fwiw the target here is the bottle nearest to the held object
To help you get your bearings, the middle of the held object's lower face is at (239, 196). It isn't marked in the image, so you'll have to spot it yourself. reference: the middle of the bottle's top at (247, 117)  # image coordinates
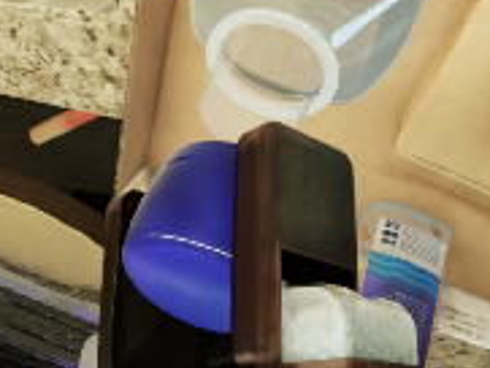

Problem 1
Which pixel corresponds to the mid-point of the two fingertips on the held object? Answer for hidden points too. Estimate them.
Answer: (222, 172)

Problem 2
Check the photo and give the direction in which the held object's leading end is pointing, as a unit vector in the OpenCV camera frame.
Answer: [0.32, -0.70, 0.64]

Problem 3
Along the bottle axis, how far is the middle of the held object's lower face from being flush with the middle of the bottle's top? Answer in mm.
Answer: 26.0 mm

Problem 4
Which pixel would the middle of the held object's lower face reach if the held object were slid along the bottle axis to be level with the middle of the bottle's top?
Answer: (277, 106)

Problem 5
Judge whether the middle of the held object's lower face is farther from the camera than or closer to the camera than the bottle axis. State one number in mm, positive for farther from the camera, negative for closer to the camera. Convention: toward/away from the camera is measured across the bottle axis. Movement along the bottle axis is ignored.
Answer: -7.0

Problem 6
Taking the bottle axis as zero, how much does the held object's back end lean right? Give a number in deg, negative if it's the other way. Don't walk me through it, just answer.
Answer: -0.4

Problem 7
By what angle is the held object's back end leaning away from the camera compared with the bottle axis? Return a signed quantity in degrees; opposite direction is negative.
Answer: 0.5
